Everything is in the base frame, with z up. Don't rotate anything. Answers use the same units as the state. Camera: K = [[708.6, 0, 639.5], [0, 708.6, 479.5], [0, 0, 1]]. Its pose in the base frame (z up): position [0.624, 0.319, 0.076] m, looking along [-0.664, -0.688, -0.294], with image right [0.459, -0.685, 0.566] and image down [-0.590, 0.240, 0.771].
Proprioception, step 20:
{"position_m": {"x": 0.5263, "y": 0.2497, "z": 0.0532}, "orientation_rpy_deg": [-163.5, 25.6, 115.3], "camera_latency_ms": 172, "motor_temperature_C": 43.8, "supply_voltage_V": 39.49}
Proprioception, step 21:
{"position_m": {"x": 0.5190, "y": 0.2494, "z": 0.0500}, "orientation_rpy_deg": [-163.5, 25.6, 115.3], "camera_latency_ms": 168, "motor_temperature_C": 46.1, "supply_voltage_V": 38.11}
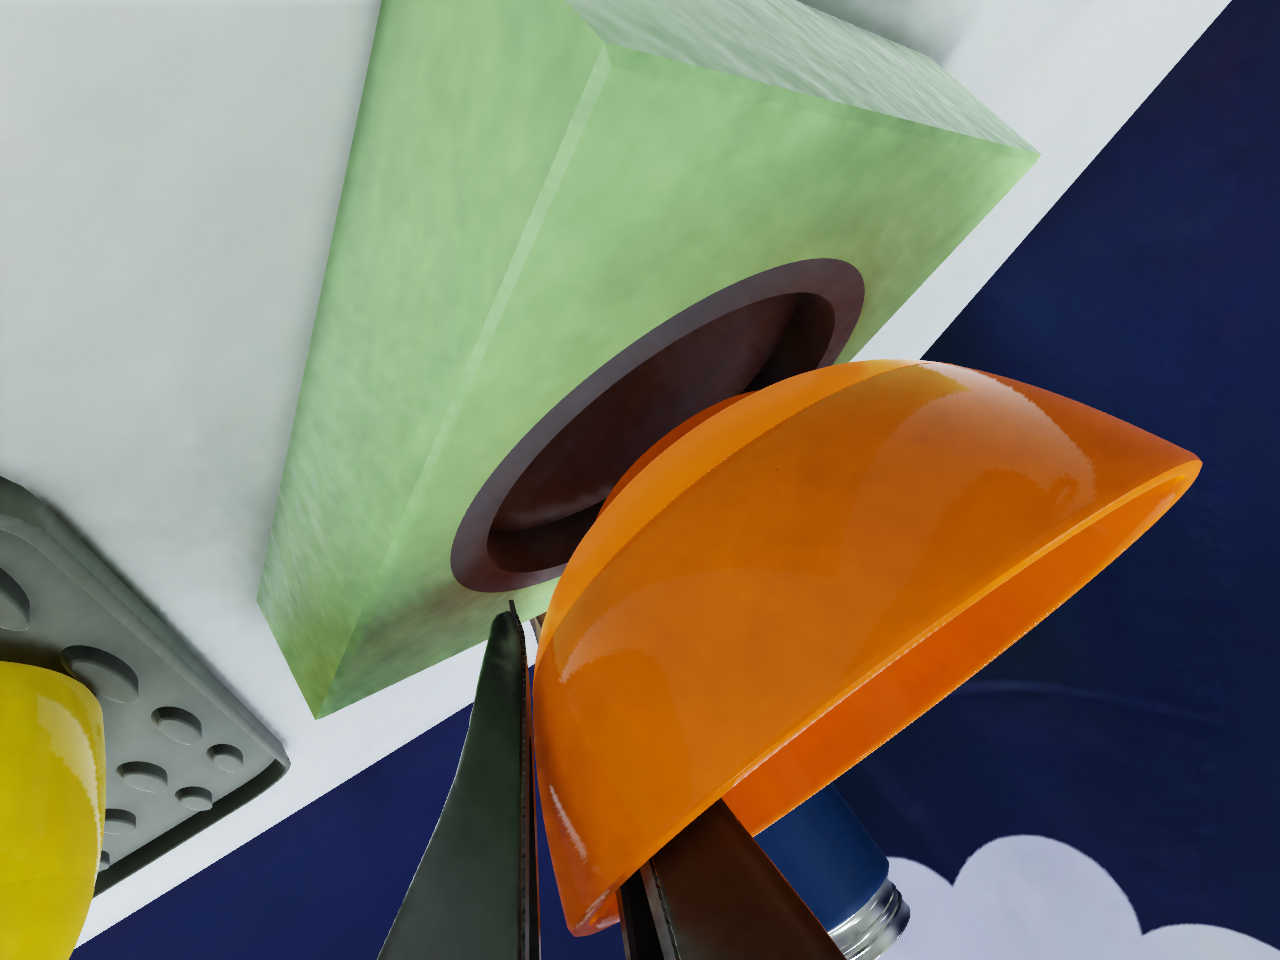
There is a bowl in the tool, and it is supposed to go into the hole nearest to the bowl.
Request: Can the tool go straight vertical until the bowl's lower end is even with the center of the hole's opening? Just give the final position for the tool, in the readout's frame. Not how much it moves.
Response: {"x": 0.5190, "y": 0.2494, "z": 0.0402}

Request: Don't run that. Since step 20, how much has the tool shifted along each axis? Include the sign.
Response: {"x": -0.0073, "y": -0.0003, "z": -0.0032}
